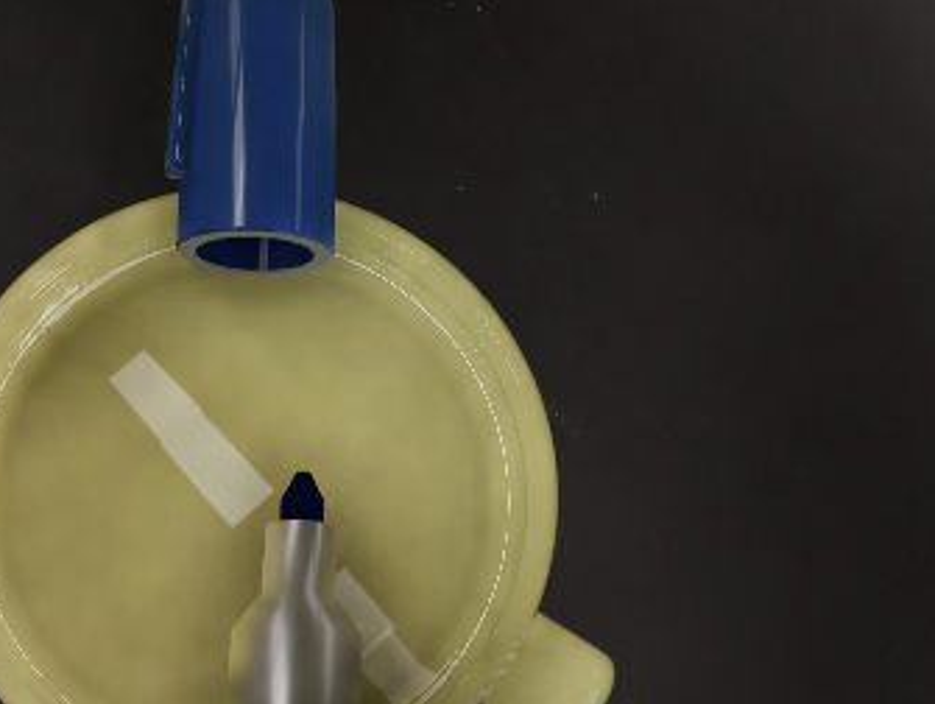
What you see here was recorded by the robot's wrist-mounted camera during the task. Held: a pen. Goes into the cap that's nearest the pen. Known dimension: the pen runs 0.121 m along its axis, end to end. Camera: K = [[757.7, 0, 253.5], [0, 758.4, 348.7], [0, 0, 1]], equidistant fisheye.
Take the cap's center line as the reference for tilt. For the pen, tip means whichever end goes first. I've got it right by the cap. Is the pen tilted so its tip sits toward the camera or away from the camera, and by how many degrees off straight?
Tip away from the camera, 18°

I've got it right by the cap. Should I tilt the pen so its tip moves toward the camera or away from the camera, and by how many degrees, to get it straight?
Tip toward the camera, 18°

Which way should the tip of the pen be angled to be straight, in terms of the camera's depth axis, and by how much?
Toward the camera, 18°

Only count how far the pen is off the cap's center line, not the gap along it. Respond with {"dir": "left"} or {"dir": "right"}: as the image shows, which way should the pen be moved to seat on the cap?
{"dir": "left"}

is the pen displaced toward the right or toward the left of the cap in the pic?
toward the right
